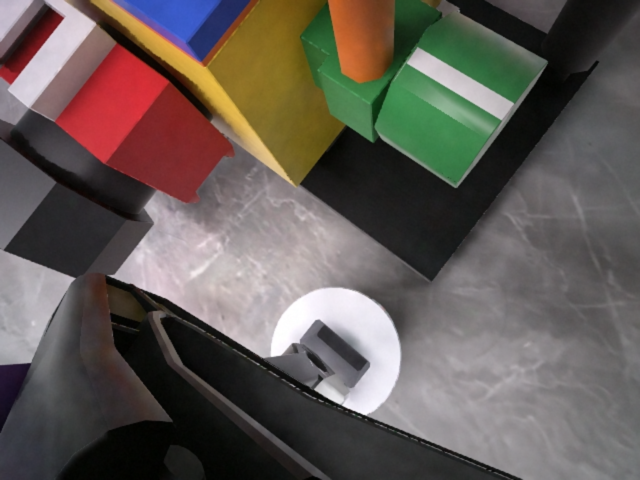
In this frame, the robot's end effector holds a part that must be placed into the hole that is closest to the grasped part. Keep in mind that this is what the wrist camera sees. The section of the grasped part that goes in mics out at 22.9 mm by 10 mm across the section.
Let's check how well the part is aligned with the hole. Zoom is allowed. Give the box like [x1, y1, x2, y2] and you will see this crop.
[230, 270, 440, 480]
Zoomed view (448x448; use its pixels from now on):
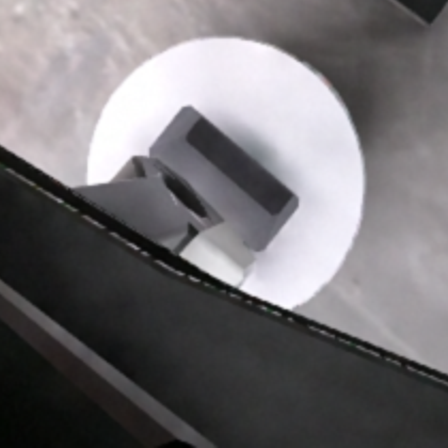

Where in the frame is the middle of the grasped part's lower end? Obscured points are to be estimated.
(187, 227)

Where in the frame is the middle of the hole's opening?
(222, 177)

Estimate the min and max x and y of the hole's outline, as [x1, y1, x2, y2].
[144, 101, 303, 255]

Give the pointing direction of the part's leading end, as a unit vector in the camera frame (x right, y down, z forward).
[0.24, 0.22, 0.95]

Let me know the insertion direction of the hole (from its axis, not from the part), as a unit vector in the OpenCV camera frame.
[0.16, 0.16, 0.97]

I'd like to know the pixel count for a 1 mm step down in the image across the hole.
6.6

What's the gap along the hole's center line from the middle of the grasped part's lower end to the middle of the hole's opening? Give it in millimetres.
Hard to tell from nearly end-on: about 0 to 12 mm. A side view would settle it.

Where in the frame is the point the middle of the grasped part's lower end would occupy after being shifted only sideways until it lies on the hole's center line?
(218, 180)

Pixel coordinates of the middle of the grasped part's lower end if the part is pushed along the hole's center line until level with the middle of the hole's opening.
(191, 222)

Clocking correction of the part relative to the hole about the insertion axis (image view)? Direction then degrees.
CCW 2.6 deg

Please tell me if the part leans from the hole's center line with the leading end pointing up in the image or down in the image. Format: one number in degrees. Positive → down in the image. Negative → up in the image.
3.9

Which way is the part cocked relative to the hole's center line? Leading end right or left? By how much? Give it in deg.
Right, 4.6 degrees

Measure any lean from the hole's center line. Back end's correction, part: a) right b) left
a

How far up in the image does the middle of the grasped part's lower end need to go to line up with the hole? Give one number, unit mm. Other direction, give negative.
7.0

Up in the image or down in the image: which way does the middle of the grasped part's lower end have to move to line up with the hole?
Up
